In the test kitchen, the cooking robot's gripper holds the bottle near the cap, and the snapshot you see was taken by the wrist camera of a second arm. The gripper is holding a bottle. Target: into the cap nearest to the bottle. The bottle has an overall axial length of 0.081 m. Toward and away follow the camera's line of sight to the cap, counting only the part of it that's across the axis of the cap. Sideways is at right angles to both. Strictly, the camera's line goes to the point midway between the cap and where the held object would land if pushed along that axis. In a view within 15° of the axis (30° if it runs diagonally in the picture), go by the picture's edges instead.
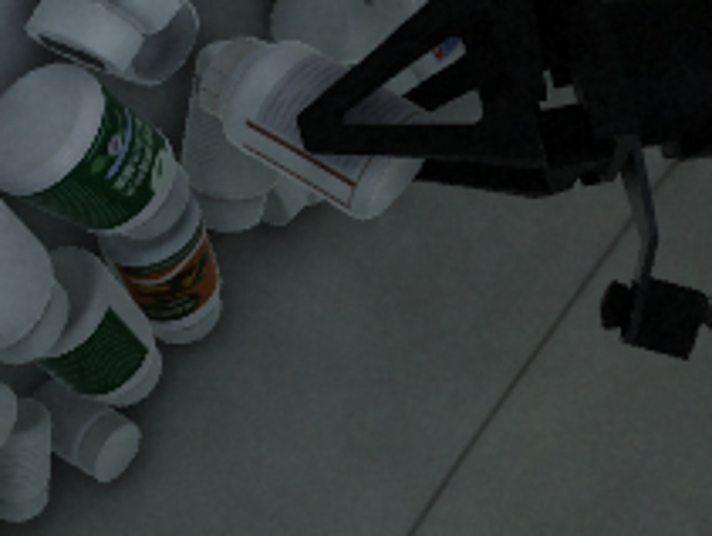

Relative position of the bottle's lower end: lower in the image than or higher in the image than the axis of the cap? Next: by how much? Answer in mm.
lower, 4 mm

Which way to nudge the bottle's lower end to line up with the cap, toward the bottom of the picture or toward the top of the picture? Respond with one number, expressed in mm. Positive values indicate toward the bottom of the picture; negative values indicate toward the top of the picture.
-4

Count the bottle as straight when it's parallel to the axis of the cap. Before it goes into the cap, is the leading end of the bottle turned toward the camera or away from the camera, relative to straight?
toward

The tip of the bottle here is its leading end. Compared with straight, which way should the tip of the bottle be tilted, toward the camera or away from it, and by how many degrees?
Away from the camera, 6°

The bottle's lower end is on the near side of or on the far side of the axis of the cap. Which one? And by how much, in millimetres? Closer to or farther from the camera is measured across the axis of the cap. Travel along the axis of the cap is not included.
far side, 2 mm

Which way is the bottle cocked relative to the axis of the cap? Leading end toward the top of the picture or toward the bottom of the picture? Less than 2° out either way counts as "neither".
up

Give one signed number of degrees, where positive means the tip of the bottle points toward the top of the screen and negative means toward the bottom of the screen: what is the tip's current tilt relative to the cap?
7

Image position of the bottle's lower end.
[228, 73]

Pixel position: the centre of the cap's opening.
[164, 41]

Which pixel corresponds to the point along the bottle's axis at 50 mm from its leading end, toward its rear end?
[333, 130]

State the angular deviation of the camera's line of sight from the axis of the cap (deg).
50°

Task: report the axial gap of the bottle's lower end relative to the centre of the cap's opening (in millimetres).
35 mm

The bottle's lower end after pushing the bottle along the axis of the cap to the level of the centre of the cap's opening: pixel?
[163, 52]

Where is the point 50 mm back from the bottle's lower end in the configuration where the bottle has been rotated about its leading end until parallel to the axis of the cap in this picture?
[336, 114]
